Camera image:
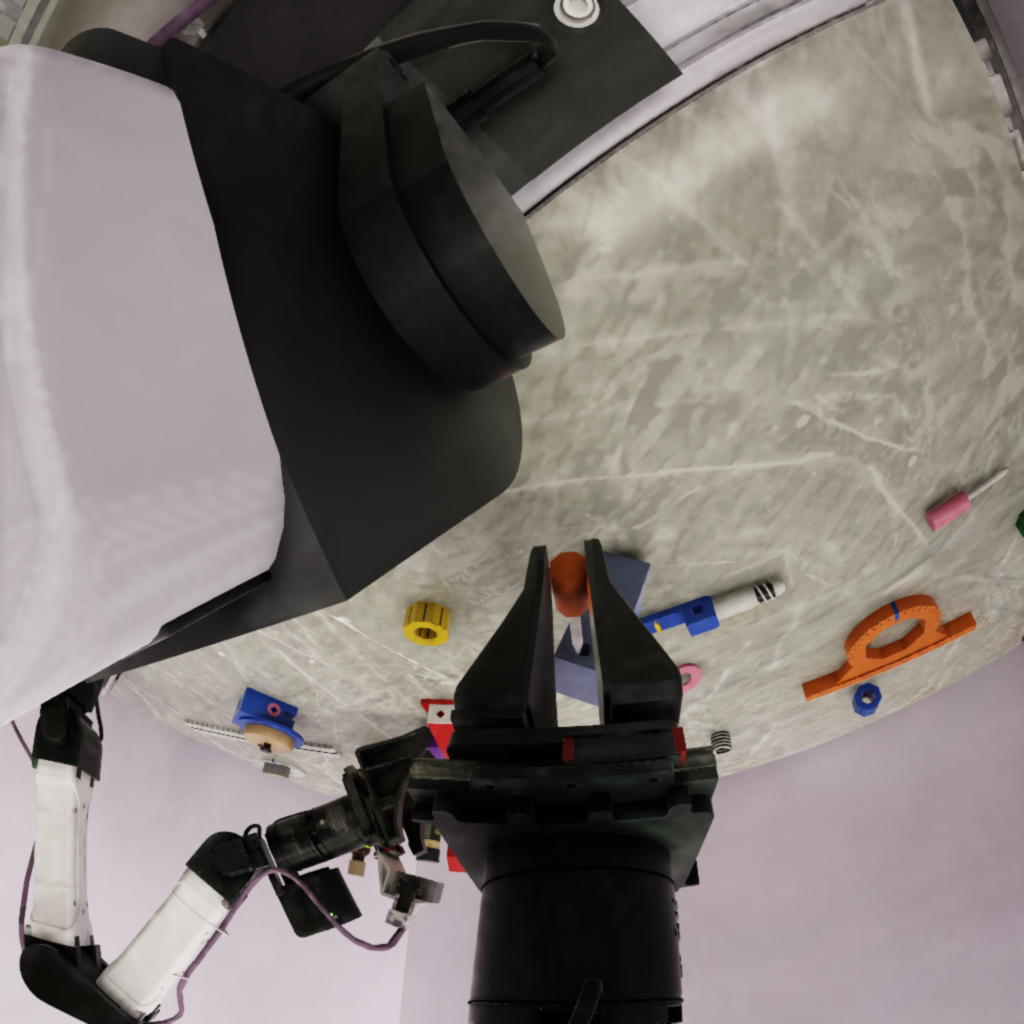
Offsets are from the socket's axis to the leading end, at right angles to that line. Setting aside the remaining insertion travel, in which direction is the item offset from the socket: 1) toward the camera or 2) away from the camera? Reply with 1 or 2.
1

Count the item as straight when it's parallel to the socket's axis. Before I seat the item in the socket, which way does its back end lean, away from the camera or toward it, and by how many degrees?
Toward the camera, by 5 degrees.

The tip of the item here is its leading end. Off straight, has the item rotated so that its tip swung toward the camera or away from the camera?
Away from the camera

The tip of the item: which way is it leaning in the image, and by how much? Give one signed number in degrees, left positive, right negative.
-4°

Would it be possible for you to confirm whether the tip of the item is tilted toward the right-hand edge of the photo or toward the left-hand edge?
It is tilted toward the right-hand edge.

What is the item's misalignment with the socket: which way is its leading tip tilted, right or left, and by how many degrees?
Right, 4 degrees

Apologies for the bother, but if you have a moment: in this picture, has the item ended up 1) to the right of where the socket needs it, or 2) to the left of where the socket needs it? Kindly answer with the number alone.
2

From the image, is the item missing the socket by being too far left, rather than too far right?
Yes
